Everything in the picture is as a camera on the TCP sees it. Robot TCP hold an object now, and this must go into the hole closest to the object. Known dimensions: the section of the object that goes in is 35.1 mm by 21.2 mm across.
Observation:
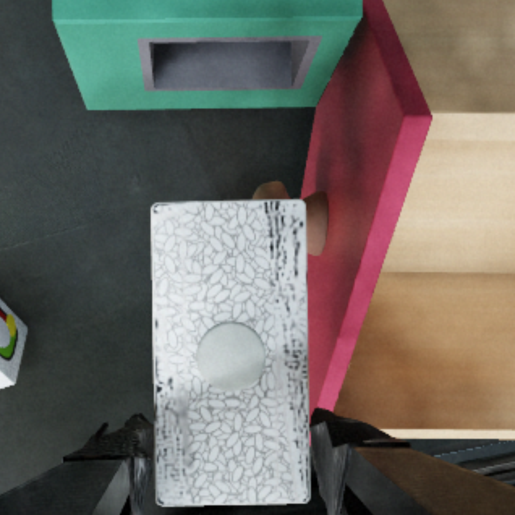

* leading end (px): x=226, y=211
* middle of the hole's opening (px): x=226, y=66
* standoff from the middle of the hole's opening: 34.6 mm
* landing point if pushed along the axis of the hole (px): x=224, y=61
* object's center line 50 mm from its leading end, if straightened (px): x=229, y=417
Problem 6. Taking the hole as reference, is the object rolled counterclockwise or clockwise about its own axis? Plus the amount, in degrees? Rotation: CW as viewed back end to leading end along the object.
counterclockwise, 1°
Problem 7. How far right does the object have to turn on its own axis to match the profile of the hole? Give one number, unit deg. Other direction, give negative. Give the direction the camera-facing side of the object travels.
1
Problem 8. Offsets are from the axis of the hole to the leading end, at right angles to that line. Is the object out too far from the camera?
No
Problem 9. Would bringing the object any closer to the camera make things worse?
Yes
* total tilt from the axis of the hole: 0°
